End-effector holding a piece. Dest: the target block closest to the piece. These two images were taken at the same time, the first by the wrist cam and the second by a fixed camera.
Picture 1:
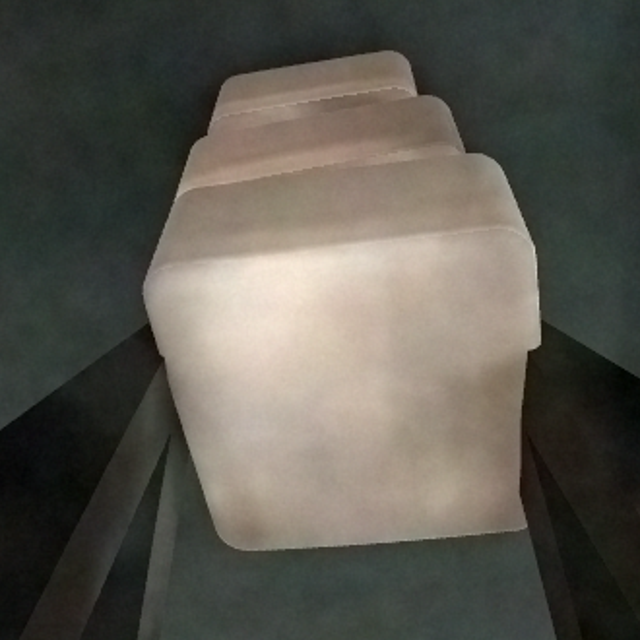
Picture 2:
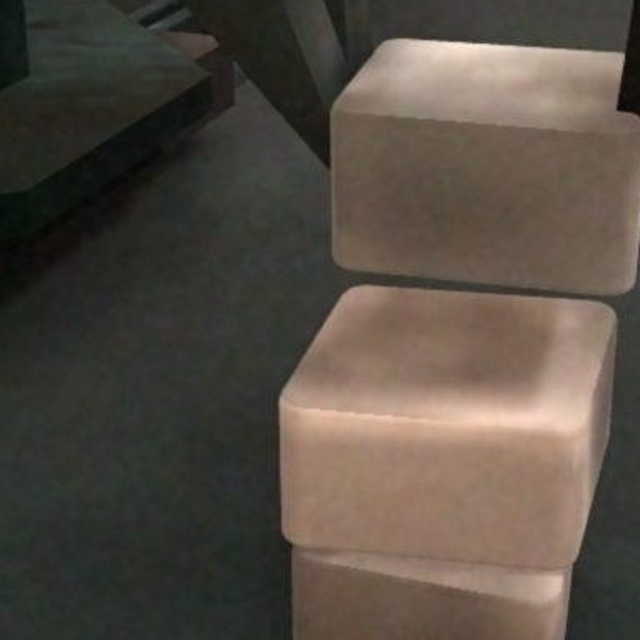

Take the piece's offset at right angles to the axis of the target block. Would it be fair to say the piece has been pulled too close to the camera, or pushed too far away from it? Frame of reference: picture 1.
pulled
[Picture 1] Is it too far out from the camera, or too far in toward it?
Too far in toward the camera, 5 mm.
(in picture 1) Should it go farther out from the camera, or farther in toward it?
Farther out from the camera, 5 mm.
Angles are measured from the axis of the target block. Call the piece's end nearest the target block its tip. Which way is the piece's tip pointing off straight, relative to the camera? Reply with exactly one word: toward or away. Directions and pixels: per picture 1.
away
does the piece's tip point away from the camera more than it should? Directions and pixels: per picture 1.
yes
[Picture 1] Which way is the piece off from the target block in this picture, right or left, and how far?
Right, 3 mm
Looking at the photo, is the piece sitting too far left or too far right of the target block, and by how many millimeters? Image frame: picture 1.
Too far right, 3 mm
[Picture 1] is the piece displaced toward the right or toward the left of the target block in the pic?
toward the right
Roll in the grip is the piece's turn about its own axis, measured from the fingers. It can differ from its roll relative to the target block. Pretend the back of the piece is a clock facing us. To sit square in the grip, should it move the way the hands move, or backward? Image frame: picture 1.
It should move the way the hands move, 7°.
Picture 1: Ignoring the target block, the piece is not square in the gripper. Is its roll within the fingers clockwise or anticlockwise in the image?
Anticlockwise
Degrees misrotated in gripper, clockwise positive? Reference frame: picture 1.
-7°
